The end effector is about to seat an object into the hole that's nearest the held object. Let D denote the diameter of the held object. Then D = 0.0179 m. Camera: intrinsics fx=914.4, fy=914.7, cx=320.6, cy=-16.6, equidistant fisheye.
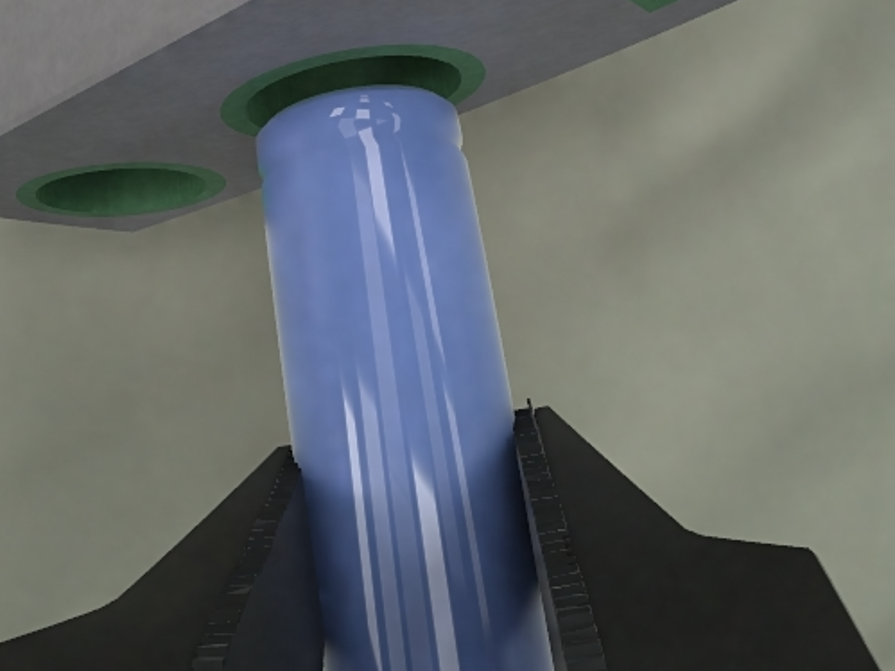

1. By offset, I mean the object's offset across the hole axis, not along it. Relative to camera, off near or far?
Near
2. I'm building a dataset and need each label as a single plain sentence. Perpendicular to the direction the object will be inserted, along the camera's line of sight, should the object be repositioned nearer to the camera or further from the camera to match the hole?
It should be repositioned further from the camera.
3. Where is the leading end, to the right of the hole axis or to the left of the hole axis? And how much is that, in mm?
left, 0.2 mm
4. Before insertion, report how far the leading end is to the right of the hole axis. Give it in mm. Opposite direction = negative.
-0.2
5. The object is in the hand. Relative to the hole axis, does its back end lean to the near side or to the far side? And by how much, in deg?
near side, 3 degrees
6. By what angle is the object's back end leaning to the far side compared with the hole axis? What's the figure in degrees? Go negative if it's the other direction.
-3
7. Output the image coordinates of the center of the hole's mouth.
(353, 98)
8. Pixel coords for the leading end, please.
(355, 121)
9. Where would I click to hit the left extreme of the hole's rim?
(245, 116)
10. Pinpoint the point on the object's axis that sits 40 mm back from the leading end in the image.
(425, 580)
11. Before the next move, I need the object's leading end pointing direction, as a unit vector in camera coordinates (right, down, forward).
[-0.13, -0.86, 0.49]
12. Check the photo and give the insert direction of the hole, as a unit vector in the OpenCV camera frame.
[-0.14, -0.89, 0.44]
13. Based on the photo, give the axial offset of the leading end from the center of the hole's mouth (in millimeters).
2.9 mm
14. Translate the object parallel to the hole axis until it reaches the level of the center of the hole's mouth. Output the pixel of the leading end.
(350, 90)
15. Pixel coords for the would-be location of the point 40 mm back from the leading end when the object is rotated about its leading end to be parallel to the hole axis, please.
(429, 575)
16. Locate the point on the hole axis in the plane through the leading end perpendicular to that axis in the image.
(358, 128)
